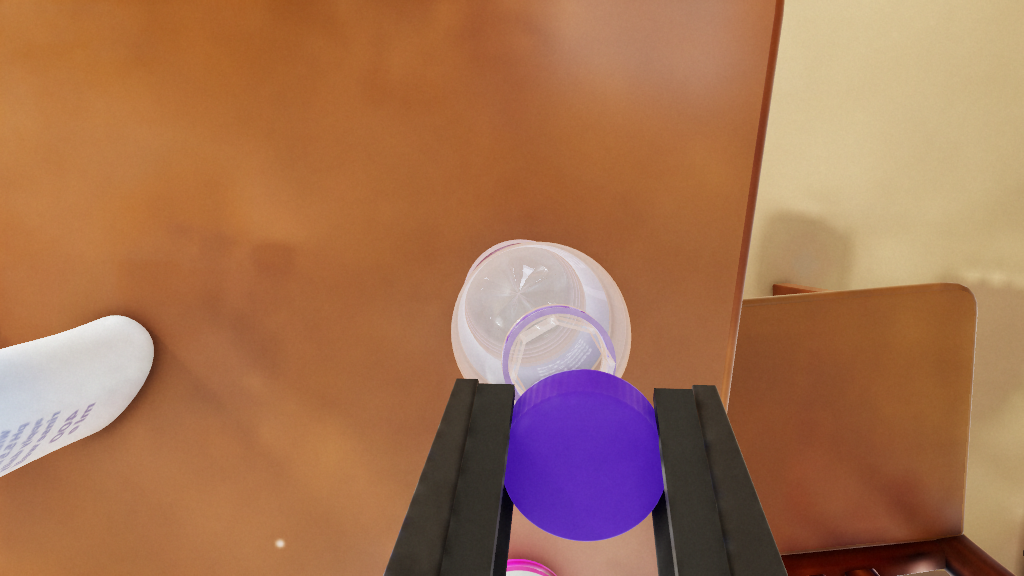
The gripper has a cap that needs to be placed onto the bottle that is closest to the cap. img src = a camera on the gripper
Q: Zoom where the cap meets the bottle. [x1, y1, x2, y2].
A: [400, 230, 720, 550]
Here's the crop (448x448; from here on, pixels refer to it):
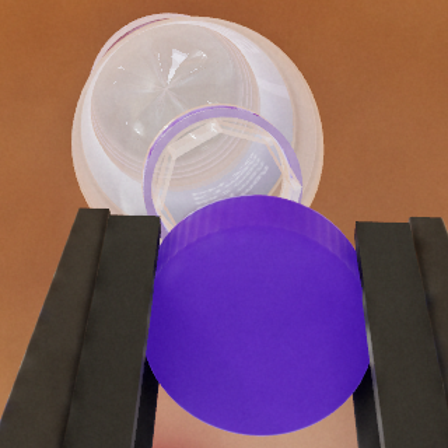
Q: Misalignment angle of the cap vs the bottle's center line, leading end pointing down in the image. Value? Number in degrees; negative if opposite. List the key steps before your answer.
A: Leading end at [255, 297]
10 mm back along its center line: [256, 331]
If it were straight, that would be at [266, 320]
The difference has a component of 11.6 px down in the image
At about 7.08 px/mm, that's 11.6 / 7.08 = 1.6 mm
Its rear end leans asin(1.6 / 10) = 9° that way, so its leading end points up in the image
=> -9
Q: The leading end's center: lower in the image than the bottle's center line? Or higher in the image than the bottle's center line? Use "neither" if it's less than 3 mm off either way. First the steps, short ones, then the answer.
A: Leading end at [255, 297], bottle at [228, 197]
Gap along the axis ≈ 34.1 mm
Pushed straight on, it lands at [228, 239]
Its miss has a component of 41.4 px down in the image
Scale that way ≈ 5.31 px/mm
Offset = 41.4 / 5.31 = 7.8 mm
=> Lower
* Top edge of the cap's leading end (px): [257, 193]
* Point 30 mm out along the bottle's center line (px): [252, 238]
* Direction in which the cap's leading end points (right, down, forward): [0.10, -0.24, 0.96]
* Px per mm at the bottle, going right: 5.4
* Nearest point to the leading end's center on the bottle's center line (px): [256, 245]
